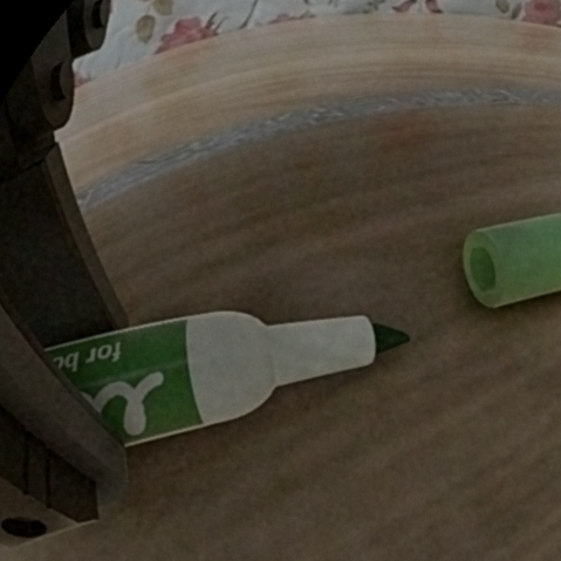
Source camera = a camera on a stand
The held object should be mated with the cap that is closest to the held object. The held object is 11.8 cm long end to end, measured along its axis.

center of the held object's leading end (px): [407, 336]
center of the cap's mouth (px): [482, 269]
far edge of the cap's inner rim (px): [471, 273]
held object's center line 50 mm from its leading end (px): [110, 394]
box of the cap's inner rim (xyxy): [469, 245, 495, 292]
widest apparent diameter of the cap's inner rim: 48 px
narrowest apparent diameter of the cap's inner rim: 24 px
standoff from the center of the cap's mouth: 19 mm
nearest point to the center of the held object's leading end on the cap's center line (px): [388, 295]
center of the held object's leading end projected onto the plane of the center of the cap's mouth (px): [502, 305]
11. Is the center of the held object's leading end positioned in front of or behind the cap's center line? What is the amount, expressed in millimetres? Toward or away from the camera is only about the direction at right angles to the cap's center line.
in front, 4 mm
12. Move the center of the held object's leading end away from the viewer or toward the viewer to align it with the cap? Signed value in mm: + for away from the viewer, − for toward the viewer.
4
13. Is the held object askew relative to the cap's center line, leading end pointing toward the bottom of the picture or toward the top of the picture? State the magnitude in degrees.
down, 10 deg
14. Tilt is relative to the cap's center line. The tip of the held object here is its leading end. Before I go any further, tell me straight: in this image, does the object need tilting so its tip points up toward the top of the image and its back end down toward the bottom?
Yes
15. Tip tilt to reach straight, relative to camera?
5° toward the camera.
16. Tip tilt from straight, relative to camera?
5° away from the camera.
